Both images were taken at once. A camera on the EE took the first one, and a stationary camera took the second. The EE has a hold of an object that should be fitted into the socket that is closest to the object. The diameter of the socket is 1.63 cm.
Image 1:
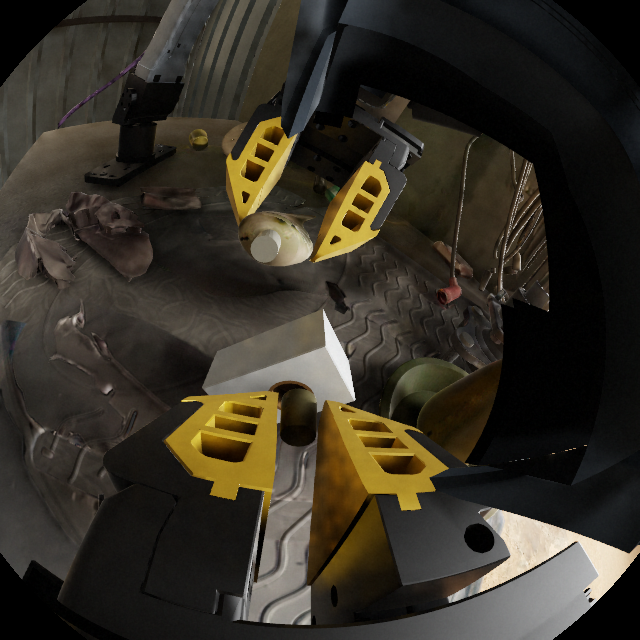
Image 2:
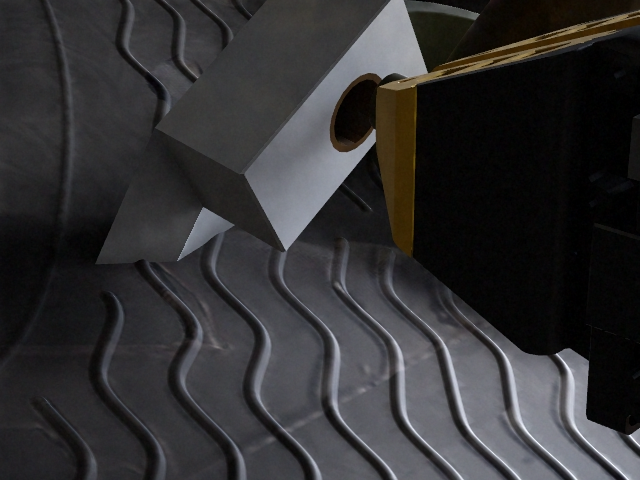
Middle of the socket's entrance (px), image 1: (290, 397)
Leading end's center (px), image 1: (299, 401)
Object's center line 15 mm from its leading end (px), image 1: (298, 430)
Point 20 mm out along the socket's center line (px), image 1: (288, 437)
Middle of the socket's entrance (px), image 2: (357, 113)
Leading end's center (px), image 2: (387, 101)
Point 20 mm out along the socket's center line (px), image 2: (426, 147)
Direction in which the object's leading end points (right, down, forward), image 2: [-0.75, -0.34, 0.56]
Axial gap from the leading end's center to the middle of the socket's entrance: 5.4 mm
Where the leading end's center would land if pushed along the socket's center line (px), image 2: (368, 93)
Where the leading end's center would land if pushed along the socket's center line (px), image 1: (299, 391)

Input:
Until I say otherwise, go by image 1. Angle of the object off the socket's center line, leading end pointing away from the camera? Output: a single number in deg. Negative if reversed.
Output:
5

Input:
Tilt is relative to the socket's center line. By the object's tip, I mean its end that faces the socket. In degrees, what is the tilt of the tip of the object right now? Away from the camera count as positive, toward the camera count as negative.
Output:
+5°

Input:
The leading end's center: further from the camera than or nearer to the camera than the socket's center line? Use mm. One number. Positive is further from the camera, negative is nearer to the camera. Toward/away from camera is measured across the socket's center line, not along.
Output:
-3.9

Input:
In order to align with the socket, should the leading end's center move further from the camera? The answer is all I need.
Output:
Yes

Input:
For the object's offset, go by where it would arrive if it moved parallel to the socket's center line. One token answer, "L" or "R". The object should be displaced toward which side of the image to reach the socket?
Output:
L

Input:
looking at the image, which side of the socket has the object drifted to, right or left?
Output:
right

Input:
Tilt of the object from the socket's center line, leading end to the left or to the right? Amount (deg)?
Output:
0°
